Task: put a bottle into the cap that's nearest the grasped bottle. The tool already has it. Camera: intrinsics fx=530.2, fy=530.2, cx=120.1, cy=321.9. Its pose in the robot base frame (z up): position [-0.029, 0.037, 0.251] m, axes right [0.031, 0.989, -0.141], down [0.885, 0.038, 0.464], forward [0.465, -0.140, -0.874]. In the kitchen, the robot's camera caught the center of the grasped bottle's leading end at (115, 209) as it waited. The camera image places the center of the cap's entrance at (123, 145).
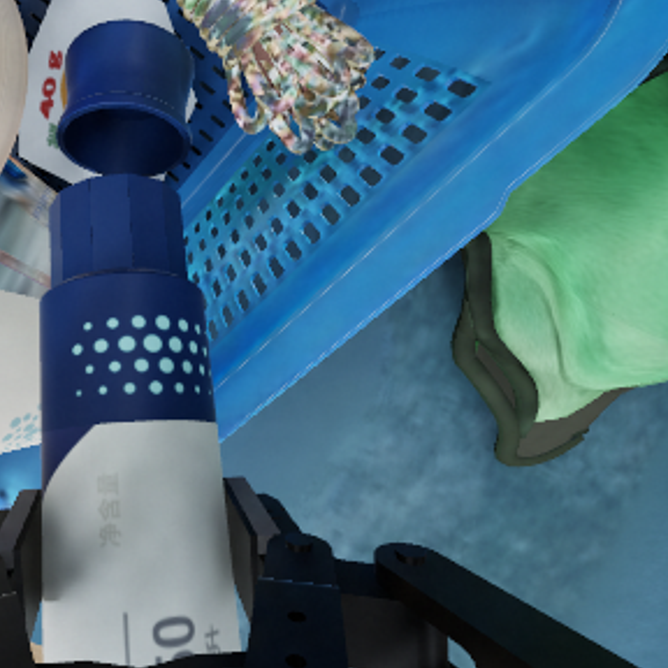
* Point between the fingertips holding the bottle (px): (134, 524)
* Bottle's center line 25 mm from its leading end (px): (120, 283)
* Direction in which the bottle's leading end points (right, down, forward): [-0.06, -0.96, 0.29]
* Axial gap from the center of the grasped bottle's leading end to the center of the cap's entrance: 31 mm
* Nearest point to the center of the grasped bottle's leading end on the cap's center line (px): (117, 227)
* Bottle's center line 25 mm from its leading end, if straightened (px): (109, 284)
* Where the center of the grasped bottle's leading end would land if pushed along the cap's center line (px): (122, 122)
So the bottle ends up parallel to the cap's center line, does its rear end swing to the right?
No
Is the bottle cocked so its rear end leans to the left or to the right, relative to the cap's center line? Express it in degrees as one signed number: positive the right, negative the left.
+7.0
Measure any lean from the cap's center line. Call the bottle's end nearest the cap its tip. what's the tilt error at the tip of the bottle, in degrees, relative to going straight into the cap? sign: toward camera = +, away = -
-3.6°
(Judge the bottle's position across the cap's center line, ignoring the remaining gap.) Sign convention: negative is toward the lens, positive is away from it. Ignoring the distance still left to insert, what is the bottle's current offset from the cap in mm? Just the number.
-14
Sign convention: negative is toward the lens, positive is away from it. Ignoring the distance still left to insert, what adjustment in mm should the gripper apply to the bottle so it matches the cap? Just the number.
14
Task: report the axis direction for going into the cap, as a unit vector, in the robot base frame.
[-0.75, 0.00, -0.66]
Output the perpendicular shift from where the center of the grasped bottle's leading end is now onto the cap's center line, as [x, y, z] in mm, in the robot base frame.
[9.0, -1.3, -10.2]
